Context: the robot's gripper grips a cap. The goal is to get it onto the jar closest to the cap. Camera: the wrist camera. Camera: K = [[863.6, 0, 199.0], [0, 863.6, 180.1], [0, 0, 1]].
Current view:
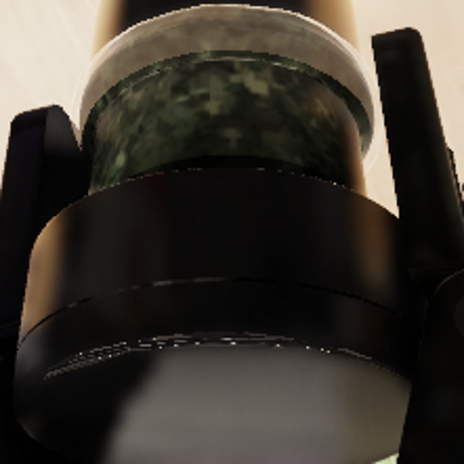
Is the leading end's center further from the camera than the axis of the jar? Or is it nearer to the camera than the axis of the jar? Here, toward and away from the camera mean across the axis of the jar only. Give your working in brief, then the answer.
Leading end at [224, 278], jar at [227, 244]
Gap along the axis ≈ 10.7 mm
Pushed straight on, it lands at [224, 210]
Its miss has a component of 34.2 px nearer to the camera
Scale that way ≈ 4.01 px/mm
Offset = 34.2 / 4.01 = 8.5 mm
Answer: Nearer
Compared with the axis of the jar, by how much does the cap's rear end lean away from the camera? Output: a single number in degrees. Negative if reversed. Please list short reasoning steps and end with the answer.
Leading end at [224, 278]
10 mm back along its center line: [225, 350]
If it were straight, that would be at [225, 348]
The difference has a component of 1.7 px further from the camera
At about 3.71 px/mm, that's 1.7 / 3.71 = 0.5 mm
Its rear end leans asin(0.5 / 10) = 3° that way, so its leading end points nearer to the camera
Answer: 3
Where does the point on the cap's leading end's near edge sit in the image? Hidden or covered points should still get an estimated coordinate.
[223, 165]
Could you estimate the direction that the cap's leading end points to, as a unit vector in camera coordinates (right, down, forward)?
[0.01, -0.82, 0.57]
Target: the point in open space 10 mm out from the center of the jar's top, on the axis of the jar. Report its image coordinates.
[228, 305]
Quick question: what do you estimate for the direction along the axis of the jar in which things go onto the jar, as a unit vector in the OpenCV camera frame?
[0.01, -0.79, 0.61]
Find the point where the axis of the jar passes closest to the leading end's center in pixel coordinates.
[228, 310]
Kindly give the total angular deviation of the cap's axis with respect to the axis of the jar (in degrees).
3°
